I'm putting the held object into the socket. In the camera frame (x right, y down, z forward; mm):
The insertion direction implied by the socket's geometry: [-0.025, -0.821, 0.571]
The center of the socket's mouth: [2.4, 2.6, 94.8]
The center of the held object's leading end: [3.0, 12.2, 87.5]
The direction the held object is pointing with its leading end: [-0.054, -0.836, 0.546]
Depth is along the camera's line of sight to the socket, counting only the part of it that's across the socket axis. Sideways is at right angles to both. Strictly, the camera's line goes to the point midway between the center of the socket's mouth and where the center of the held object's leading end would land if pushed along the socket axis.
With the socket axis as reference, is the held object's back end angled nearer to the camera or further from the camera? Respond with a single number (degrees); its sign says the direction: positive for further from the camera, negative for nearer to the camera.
2

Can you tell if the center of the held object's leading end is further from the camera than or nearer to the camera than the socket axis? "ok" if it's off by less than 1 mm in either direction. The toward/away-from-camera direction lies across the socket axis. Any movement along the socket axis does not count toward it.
ok

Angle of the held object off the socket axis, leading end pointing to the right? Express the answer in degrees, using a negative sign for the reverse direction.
-2
